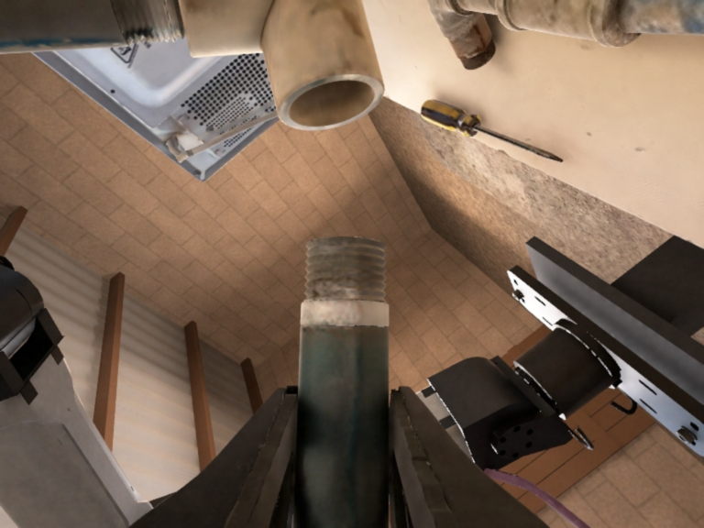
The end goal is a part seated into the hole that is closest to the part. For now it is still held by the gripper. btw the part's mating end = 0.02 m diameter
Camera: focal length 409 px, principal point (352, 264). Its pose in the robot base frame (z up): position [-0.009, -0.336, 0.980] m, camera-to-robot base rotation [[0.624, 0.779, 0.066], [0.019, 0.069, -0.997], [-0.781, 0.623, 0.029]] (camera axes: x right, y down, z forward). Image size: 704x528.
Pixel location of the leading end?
(346, 245)

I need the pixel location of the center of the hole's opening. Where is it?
(331, 105)

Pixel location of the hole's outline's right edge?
(373, 94)

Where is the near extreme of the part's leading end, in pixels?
(343, 235)

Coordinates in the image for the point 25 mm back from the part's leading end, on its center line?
(344, 347)

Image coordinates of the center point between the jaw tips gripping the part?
(343, 408)

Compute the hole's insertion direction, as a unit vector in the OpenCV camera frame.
[-0.24, -0.97, 0.08]

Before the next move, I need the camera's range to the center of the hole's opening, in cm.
11.0 cm

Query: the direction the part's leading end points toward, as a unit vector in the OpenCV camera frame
[0.02, -0.99, 0.17]

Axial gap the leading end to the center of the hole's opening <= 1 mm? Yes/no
No

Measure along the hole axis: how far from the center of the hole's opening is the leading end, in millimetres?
35 mm

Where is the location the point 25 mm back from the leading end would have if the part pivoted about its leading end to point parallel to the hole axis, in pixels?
(370, 344)

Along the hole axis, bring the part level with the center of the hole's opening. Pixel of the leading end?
(313, 115)

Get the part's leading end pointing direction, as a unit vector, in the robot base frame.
[-0.75, -0.23, -0.62]

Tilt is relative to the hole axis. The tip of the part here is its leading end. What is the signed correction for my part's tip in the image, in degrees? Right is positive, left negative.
-14.6°

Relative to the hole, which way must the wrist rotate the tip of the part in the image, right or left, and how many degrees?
Left, 14.6 degrees

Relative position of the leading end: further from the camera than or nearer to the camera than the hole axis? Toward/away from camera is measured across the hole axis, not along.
Further

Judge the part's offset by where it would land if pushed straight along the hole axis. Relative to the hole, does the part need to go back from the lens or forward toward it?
Forward toward the lens, 2 mm.

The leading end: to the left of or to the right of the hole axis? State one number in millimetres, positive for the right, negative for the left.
-5

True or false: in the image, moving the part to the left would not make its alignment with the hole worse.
False

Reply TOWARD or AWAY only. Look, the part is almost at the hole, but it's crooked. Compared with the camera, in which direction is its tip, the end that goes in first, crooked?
AWAY

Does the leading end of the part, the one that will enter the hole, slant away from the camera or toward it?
away

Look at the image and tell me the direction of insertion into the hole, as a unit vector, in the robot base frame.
[-0.90, -0.15, -0.41]

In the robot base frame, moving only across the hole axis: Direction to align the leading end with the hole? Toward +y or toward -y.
+y

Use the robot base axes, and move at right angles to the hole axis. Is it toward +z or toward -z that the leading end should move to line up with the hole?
-z
